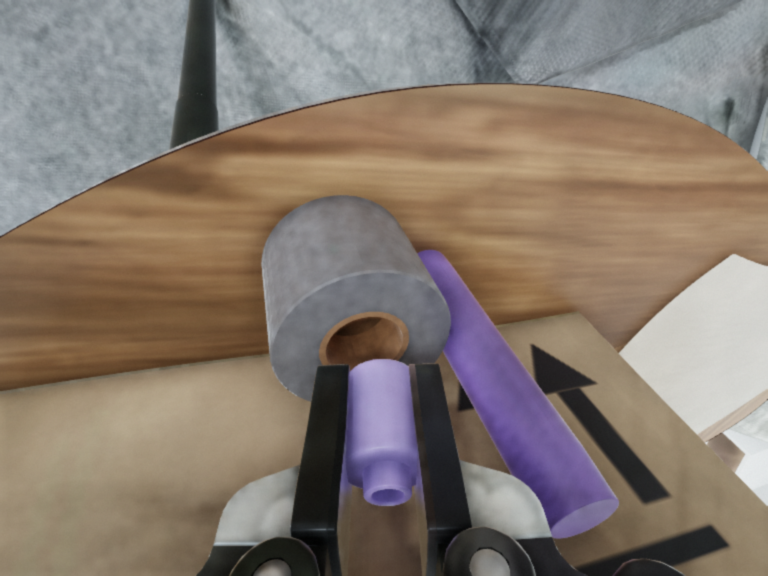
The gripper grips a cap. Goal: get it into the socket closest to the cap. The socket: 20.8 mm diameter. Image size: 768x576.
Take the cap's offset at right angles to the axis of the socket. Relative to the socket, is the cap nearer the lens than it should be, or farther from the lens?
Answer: Nearer
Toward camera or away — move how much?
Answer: 5.6 mm away from the camera.
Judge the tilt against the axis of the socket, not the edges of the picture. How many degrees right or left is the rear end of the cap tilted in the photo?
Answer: 14° left.
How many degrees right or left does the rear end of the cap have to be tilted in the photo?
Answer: 14° right.
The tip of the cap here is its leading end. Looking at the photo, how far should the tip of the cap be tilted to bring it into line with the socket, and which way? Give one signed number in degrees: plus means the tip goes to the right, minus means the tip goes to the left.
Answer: -14°
